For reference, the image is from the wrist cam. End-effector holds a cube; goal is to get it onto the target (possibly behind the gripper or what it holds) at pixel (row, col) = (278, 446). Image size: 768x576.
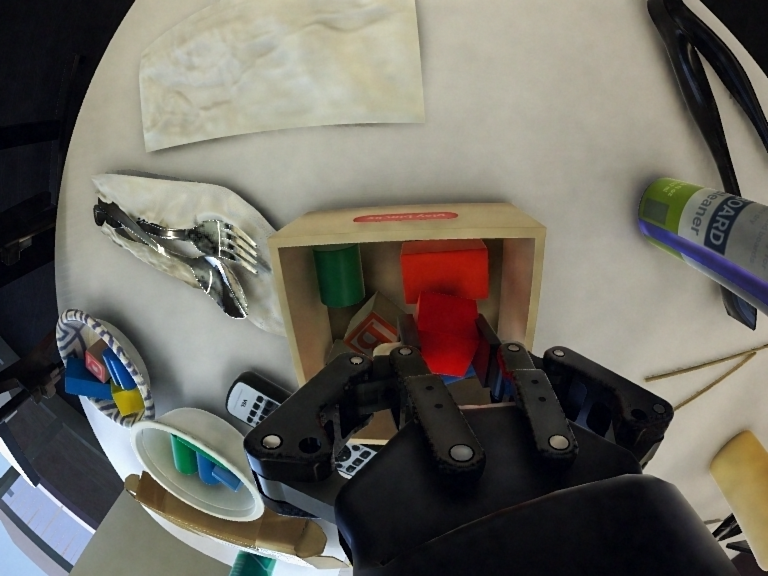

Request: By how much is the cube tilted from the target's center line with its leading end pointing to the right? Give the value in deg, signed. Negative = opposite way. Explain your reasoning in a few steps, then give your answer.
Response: Leading end at (442, 314)
20 mm back along its center line: (442, 342)
If it were straight, that would be at (444, 334)
The difference has a component of 3.4 px to the left
At about 2.04 px/mm, that's 3.4 / 2.04 = 1.7 mm
Its tail end leans asin(1.7 / 20) = 5° that way, so its leading end points to the right
So: 5

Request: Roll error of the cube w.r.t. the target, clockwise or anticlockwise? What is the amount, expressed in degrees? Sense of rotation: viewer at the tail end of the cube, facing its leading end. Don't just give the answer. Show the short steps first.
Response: Across its leading end, its midline runs from (415, 310) to (469, 319)
Matched to the target, that would run from (415, 315) to (470, 313)
So it's rolled about 16° clockwise
So: clockwise, 16°

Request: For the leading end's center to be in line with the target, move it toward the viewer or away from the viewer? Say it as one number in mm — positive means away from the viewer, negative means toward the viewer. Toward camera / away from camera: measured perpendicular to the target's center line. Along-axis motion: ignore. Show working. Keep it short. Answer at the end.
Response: Leading end at (442, 314), target at (446, 278)
Gap along the axis ≈ 10.1 mm
Pushed straight on, it lands at (441, 306)
Its miss has a component of 27.3 px away from the viewer
Scale that way ≈ 1.65 px/mm
Offset = 27.3 / 1.65 = 16.5 mm
So: -16.5

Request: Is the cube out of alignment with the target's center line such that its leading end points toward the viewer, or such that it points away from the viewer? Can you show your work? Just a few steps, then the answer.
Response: Leading end at (442, 314)
20 mm back along its center line: (442, 342)
If it were straight, that would be at (444, 334)
The difference has a component of 8.4 px away from the viewer
At about 1.73 px/mm, that's 8.4 / 1.73 = 4.9 mm
Its tail end leans asin(4.9 / 20) = 14° that way, so its leading end points toward the viewer
So: toward

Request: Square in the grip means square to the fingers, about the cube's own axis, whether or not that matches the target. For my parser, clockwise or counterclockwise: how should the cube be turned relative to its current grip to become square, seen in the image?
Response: counterclockwise

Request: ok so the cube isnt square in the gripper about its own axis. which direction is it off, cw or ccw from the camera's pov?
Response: cw
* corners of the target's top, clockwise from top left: (399, 256), (488, 249), (488, 299), (405, 305)
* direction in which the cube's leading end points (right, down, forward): [0.13, -0.61, 0.78]
